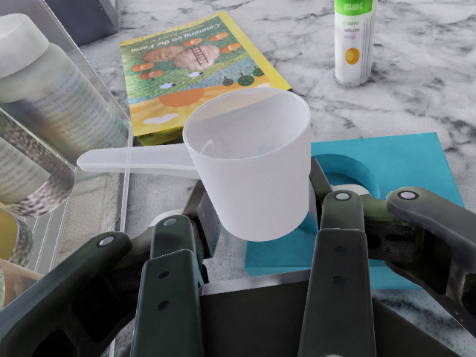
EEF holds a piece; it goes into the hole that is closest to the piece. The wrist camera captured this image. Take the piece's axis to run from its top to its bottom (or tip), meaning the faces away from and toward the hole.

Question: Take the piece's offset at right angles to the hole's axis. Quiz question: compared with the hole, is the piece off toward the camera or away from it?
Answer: Toward it
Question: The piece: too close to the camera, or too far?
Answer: Too close
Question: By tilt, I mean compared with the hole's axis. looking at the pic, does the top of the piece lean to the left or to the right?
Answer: right
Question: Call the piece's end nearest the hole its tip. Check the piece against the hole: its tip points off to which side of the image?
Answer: Left
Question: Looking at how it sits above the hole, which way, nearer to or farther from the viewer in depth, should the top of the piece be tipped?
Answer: Toward the viewer
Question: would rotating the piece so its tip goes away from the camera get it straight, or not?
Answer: yes
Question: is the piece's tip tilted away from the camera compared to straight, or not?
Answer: no
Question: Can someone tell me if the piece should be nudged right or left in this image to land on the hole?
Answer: It should be nudged right.
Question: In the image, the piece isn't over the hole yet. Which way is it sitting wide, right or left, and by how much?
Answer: Left, 31.5 mm
